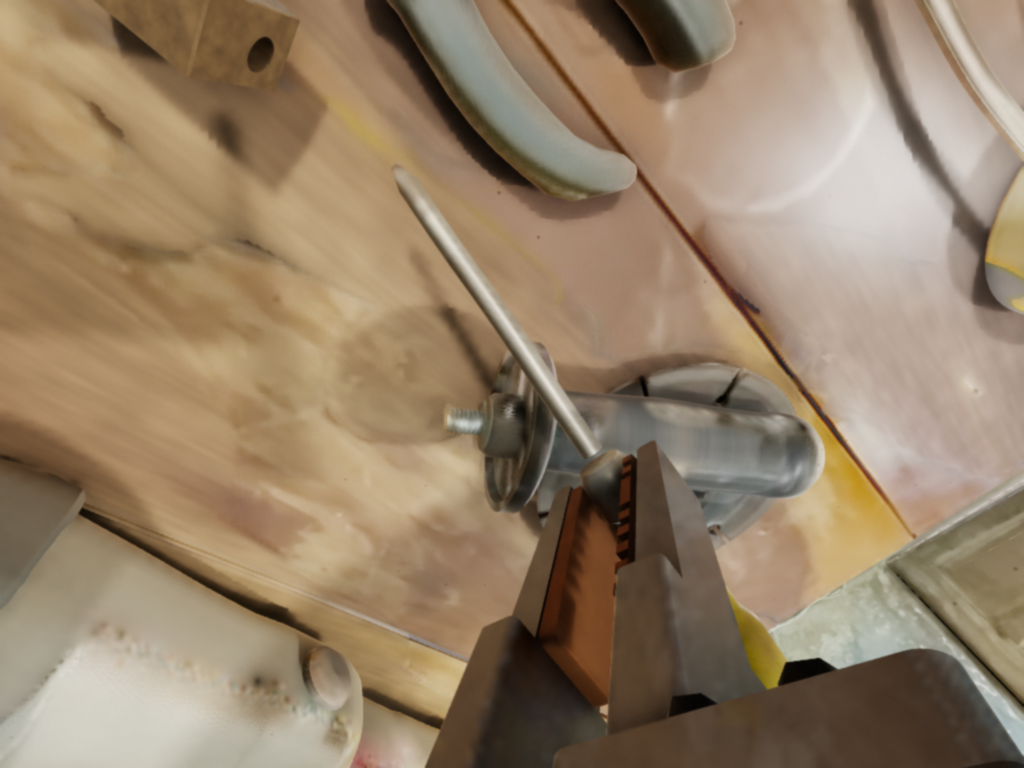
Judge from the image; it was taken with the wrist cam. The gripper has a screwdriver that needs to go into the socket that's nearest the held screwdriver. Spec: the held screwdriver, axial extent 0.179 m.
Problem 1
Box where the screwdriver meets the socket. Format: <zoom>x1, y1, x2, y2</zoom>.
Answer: <zoom>90, 30, 470, 410</zoom>
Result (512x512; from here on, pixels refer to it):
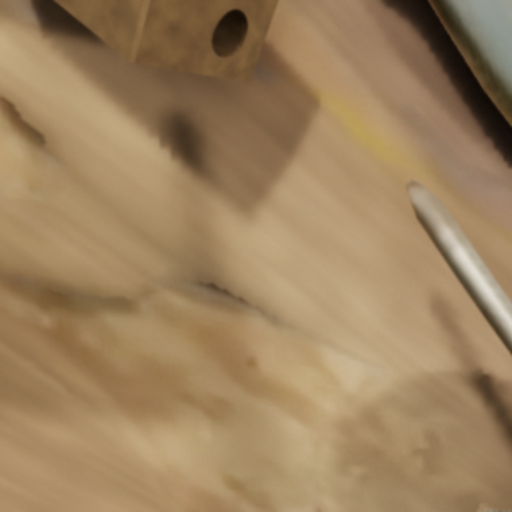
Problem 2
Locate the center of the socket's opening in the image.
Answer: x=230, y=33
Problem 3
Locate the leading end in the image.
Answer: x=410, y=182
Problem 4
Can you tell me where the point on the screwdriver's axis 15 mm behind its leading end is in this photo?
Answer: x=466, y=265
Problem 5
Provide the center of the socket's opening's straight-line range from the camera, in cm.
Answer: 12.8 cm
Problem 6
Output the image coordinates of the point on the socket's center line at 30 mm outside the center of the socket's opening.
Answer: x=390, y=166
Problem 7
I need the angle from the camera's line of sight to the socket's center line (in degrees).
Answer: 53
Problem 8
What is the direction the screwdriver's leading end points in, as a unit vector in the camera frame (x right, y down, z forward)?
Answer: [-0.56, -0.83, 0.00]
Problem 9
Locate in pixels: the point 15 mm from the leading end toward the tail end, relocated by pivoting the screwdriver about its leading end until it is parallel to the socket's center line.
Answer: x=488, y=246
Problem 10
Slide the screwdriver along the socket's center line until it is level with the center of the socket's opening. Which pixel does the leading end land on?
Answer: x=238, y=40
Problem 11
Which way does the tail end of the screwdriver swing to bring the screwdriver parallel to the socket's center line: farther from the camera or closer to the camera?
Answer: farther
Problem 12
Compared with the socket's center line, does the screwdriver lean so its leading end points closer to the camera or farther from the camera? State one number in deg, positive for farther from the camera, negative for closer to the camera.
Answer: 4
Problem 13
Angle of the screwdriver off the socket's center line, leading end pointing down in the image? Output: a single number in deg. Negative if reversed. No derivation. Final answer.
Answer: -16
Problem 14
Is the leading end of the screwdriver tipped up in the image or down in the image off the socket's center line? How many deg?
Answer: 16° up
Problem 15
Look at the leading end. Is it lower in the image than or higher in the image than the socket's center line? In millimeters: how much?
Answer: 0 mm
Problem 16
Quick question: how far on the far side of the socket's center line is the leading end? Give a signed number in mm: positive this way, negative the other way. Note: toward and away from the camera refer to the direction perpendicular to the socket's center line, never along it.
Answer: 2
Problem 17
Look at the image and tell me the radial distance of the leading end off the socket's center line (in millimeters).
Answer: 2
